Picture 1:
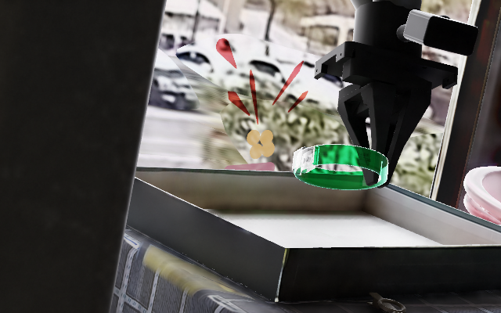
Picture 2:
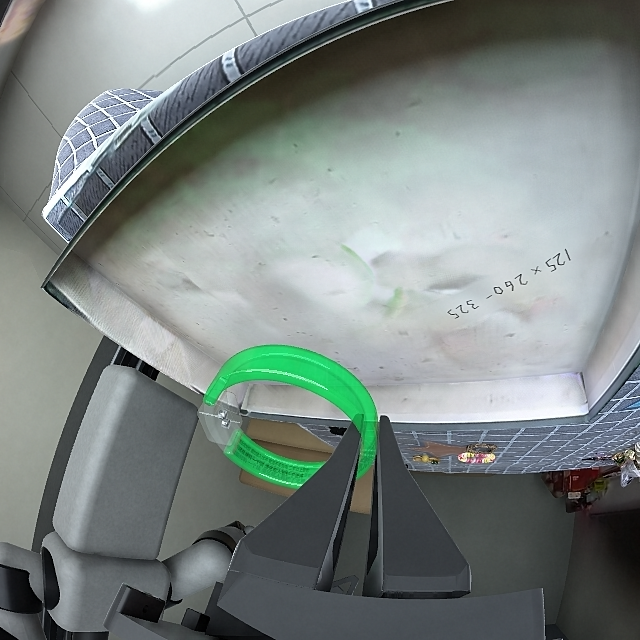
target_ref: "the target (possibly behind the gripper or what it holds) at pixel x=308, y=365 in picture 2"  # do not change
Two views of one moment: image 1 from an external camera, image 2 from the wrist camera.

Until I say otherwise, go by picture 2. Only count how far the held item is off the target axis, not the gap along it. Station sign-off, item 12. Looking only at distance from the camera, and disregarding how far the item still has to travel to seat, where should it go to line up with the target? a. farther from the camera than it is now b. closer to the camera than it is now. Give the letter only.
b

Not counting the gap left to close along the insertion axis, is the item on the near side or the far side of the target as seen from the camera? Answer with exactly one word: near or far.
far

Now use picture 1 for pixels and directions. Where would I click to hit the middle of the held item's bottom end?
(340, 177)

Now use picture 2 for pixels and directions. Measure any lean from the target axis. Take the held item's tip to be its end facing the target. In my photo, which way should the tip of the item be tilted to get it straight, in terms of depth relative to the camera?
Toward the camera

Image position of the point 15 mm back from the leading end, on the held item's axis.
(284, 444)

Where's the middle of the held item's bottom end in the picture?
(293, 417)

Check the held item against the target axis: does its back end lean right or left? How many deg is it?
Left, 3 degrees

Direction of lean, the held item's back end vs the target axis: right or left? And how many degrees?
Left, 3 degrees

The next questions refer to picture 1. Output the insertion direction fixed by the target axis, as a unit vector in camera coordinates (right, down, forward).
[-0.19, 0.97, 0.16]

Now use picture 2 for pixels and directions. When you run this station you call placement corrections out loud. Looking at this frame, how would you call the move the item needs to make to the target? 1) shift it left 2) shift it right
2

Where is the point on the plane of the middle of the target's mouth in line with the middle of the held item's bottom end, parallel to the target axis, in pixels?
(306, 366)

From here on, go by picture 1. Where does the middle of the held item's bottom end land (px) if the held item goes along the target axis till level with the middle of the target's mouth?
(333, 206)

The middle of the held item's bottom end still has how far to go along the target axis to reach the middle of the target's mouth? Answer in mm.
24.2 mm

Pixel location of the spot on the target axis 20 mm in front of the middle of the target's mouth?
(339, 181)

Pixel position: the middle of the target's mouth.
(334, 206)

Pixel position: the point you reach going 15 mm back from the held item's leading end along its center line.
(341, 158)
